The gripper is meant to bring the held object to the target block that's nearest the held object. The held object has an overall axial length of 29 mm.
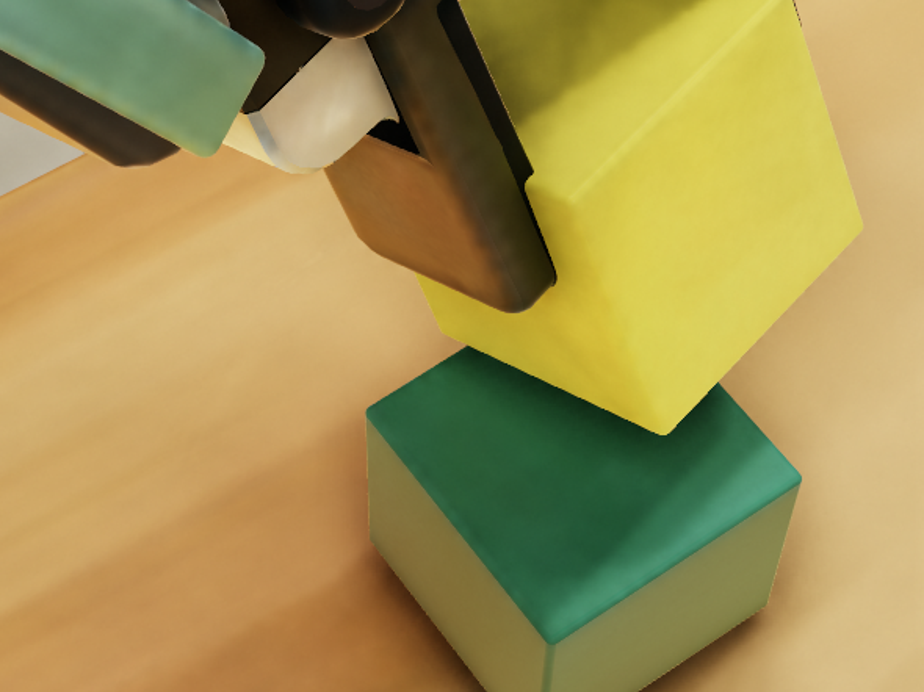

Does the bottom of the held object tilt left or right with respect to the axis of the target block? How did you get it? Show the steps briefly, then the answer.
Bottom at (648, 283)
20 mm back along its center line: (587, 126)
If it were straight, that would be at (665, 166)
The difference has a component of 82.9 px left
At about 11.57 px/mm, that's 82.9 / 11.57 = 7.2 mm
Its tail end leans asin(7.2 / 20) = 21° that way, so its bottom points right
=> Right
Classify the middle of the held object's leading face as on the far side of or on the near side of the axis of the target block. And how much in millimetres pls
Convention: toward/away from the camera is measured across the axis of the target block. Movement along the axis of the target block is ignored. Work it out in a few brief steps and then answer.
Bottom at (648, 283), target block at (580, 441)
Gap along the axis ≈ 7.5 mm
Pushed straight on, it lands at (642, 323)
Its miss has a component of 125.7 px to the far side
Scale that way ≈ 9.27 px/mm
Offset = 125.7 / 9.27 = 13.6 mm
=> Far side, 13.6 mm
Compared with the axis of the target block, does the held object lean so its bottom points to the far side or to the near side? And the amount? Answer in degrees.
Near side, 14°
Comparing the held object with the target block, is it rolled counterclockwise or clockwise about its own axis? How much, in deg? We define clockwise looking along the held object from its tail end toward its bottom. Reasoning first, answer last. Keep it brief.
Across its bottom, its midline runs from (547, 385) to (745, 184)
Matched to the target block, that would run from (525, 371) to (769, 196)
So it's rolled about 13° counterclockwise
=> Counterclockwise, 13°
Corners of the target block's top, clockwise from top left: (359, 407), (608, 253), (808, 477), (550, 647)
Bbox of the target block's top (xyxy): [359, 253, 808, 647]
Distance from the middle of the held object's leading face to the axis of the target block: 14.2 mm
